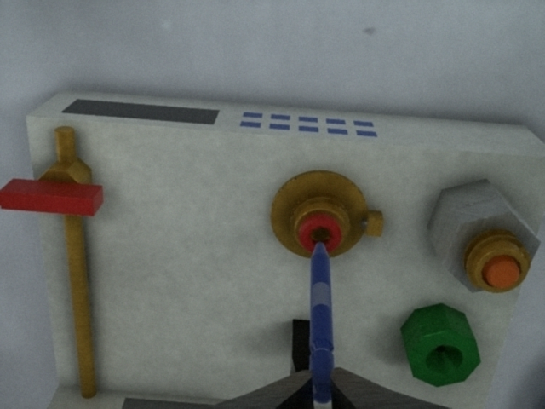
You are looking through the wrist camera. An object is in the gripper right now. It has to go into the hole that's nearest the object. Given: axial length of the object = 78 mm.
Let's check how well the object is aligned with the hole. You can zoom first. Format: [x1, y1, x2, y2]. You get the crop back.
[260, 200, 370, 310]
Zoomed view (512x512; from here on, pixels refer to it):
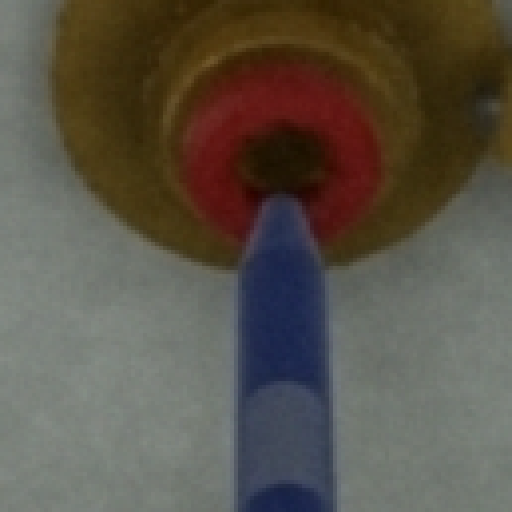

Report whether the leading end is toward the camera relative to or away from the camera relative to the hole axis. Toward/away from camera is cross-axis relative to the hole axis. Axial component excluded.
toward

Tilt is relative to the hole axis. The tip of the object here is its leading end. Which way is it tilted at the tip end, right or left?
right

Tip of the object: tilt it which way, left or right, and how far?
2° to the left

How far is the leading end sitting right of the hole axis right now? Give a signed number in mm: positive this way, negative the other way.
-0.4

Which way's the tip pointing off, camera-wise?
Toward the camera.

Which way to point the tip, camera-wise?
Away from the camera.

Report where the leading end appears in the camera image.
(281, 210)

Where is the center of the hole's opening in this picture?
(282, 175)

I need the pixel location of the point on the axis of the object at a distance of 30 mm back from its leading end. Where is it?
(284, 431)

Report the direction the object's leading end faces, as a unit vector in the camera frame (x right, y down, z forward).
[0.06, -0.51, 0.86]

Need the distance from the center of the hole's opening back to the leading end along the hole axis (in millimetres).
8.3 mm

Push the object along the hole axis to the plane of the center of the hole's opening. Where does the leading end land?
(277, 164)

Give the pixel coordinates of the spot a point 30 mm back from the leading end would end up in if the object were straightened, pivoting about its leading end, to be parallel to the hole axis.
(294, 404)

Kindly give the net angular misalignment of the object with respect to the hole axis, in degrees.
5 degrees
